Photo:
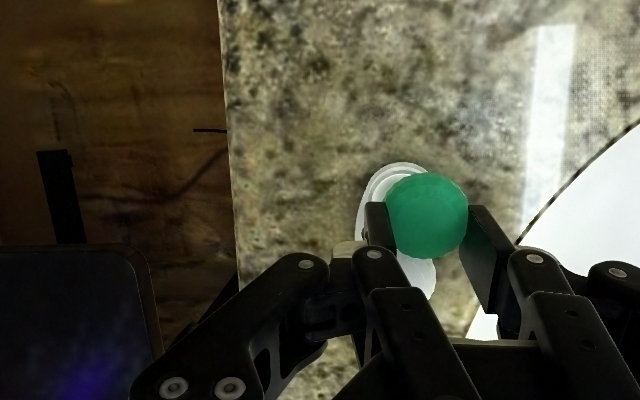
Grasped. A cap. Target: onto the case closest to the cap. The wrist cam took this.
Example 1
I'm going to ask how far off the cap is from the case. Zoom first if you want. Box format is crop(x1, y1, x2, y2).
crop(350, 130, 520, 300)
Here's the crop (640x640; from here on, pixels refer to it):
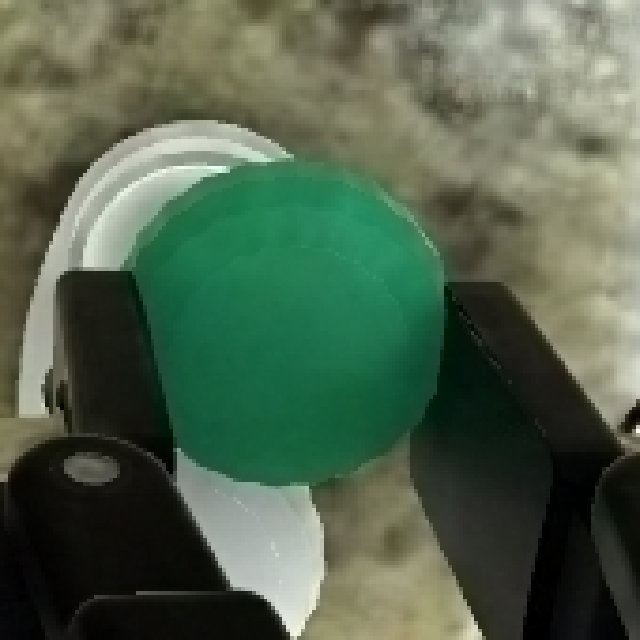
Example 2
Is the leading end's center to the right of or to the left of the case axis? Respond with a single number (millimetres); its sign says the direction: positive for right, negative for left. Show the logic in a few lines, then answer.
Leading end at (276, 312), case at (196, 277)
Gap along the axis ≈ 10.2 mm
Pushed straight on, it lands at (269, 284)
Its miss has a component of 70.2 px right
Scale that way ≈ 9.82 px/mm
Offset = 70.2 / 9.82 = 7.1 mm
Answer: +7.1
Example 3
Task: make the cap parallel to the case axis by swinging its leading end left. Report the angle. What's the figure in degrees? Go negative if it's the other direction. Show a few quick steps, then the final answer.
Leading end at (276, 312)
10 mm back along its center line: (287, 354)
If it were straight, that would be at (284, 343)
The difference has a component of 1.5 px right
At about 11.07 px/mm, that's 1.5 / 11.07 = 0.1 mm
Its rear end leans asin(0.1 / 10) = 1° that way, so its leading end points left
Answer: -1
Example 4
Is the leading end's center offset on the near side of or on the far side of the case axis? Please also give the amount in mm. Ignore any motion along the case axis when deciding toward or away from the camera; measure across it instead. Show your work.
Leading end at (276, 312), case at (196, 277)
Gap along the axis ≈ 10.2 mm
Pushed straight on, it lands at (269, 284)
Its miss has a component of 19.2 px to the far side
Scale that way ≈ 9.28 px/mm
Offset = 19.2 / 9.28 = 2.1 mm
Answer: far side, 2.1 mm
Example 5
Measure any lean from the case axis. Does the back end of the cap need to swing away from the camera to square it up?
No
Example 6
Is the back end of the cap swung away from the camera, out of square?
Yes
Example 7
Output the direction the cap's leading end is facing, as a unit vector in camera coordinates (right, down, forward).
[0.10, -0.36, 0.93]
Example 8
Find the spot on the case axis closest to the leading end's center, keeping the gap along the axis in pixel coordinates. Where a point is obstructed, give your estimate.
(199, 305)
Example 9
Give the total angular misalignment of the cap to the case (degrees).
7°
